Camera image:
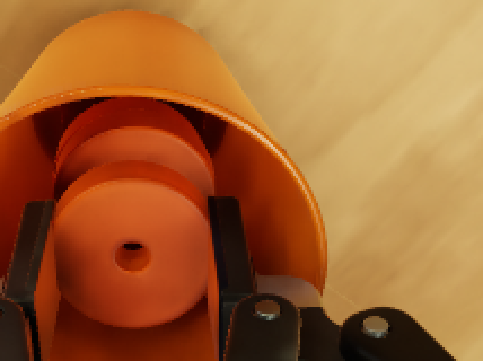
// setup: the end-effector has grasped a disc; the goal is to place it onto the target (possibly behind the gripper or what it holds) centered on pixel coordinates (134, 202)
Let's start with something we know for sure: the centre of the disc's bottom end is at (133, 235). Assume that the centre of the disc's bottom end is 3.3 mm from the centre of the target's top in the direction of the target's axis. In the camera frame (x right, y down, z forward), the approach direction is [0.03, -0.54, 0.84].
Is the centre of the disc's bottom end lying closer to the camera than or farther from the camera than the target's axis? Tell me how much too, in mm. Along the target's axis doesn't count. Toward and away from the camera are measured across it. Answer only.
6.7 mm farther

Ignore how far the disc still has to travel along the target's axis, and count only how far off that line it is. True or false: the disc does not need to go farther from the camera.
True

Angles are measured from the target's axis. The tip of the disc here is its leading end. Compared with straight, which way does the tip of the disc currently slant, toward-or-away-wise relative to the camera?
Away from the camera

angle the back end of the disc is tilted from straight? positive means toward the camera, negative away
+4°

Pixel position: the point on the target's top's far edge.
(133, 271)

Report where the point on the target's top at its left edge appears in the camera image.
(51, 200)

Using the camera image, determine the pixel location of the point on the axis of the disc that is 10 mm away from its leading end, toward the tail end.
(132, 257)

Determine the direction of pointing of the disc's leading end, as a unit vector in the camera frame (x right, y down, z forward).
[0.03, -0.48, 0.88]

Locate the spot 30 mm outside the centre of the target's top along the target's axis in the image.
(133, 280)

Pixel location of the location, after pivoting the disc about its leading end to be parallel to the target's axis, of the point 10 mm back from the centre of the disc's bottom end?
(132, 260)

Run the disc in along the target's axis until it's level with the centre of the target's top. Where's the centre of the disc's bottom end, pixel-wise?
(133, 227)

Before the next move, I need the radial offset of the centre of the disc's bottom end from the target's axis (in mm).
6.7
